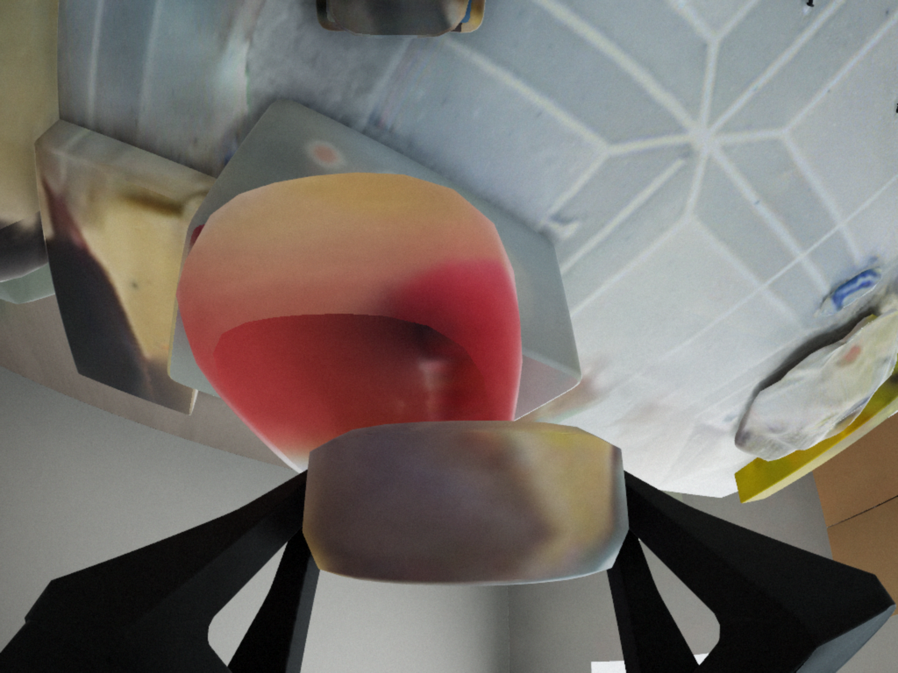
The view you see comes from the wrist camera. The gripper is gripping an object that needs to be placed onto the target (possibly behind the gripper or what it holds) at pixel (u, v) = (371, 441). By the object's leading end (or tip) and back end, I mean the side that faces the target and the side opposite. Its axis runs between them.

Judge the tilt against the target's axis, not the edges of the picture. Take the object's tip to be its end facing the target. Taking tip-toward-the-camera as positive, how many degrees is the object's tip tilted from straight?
7 degrees

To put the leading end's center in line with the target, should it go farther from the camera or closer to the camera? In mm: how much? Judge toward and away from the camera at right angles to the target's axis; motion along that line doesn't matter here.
Closer, 1.3 mm

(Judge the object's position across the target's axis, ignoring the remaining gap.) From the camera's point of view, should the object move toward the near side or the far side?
Toward the near side.

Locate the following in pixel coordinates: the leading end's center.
x=462, y=480

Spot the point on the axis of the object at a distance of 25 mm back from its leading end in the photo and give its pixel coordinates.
x=462, y=562

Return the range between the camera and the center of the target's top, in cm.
13.6 cm

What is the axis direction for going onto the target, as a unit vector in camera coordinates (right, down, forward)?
[0.00, -0.81, 0.59]

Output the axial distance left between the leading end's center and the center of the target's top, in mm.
10.9 mm

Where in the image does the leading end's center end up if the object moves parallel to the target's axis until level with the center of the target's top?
x=462, y=446
